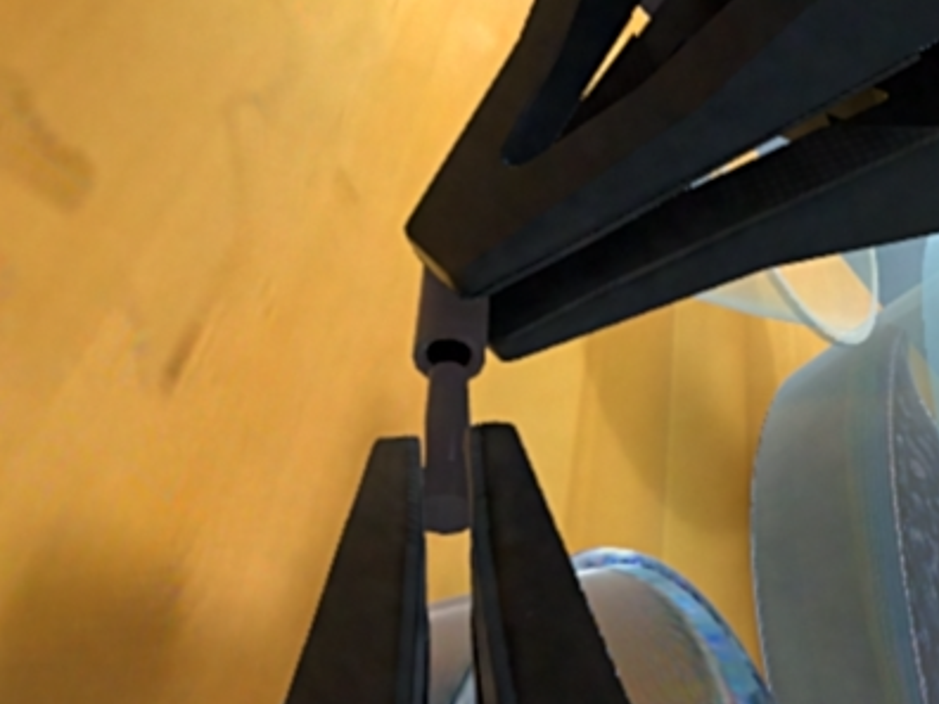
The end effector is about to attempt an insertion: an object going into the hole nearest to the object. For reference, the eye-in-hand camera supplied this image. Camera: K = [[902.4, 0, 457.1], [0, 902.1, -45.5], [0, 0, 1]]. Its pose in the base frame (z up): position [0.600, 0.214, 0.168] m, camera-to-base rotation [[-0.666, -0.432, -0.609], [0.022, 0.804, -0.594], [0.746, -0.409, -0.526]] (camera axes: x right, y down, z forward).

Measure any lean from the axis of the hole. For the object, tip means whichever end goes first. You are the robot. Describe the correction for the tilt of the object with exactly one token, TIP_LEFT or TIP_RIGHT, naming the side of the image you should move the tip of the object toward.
TIP_RIGHT
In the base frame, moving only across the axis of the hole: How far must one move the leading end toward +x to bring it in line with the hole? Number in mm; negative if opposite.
1.0
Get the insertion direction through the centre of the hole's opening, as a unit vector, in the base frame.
[-0.43, -0.87, -0.25]
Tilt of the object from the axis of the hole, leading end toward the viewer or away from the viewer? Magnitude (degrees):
toward, 1.5 deg
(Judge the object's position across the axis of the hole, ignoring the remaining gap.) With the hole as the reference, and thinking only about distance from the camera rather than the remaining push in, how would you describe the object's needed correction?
Closer to the camera
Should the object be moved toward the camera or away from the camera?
toward the camera
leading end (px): [448, 375]
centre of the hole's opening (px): [448, 358]
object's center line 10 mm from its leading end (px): [446, 458]
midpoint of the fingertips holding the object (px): [444, 466]
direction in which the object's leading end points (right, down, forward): [0.01, -0.44, 0.90]
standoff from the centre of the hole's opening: 1.1 mm
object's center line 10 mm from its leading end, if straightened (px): [440, 455]
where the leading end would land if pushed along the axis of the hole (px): [449, 368]
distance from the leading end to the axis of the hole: 1.5 mm
